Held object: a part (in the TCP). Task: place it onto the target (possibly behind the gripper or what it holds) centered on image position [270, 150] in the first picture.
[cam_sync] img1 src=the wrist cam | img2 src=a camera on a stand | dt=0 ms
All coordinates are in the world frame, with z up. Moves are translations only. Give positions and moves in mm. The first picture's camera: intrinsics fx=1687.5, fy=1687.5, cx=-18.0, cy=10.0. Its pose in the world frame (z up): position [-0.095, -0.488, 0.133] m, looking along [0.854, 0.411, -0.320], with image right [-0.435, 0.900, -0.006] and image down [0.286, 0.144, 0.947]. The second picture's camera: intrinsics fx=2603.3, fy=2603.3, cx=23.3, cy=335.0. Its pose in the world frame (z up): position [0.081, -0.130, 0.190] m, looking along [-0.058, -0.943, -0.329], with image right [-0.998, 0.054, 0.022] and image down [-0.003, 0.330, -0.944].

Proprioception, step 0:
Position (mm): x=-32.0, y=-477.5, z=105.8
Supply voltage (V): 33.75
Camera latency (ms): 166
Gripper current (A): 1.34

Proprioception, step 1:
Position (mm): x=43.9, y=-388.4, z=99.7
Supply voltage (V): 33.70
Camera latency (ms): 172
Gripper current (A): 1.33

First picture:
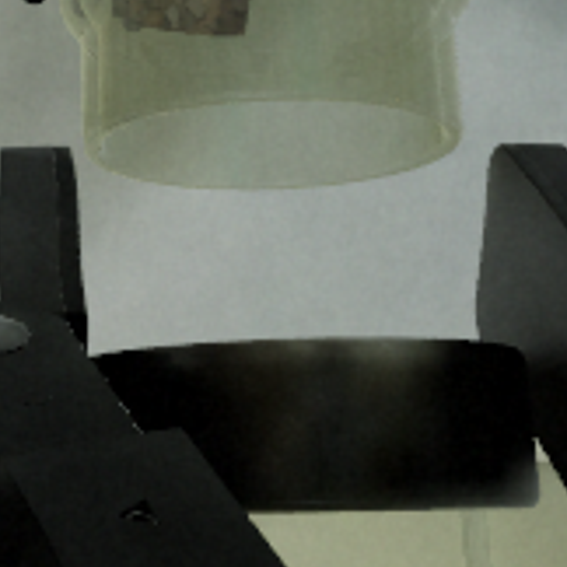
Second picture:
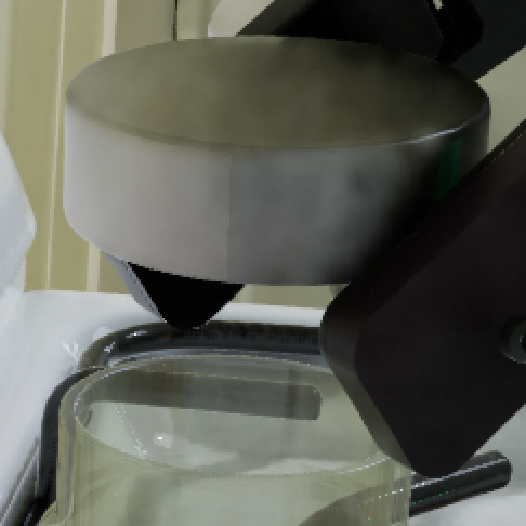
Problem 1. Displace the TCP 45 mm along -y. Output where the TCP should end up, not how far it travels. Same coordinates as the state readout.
x=43.9, y=-433.4, z=99.7
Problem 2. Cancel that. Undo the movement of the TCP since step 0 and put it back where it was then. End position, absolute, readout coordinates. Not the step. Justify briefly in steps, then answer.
Now at x=43.9, y=-388.4, z=99.7
Move by x=-75.9, y=-89.1, z=6.1
x: 43.9 - 75.9 = -32.0
y: -388.4 - 89.1 = -477.5
z: 99.7 + 6.1 = 105.8
Answer: x=-32.0, y=-477.5, z=105.8
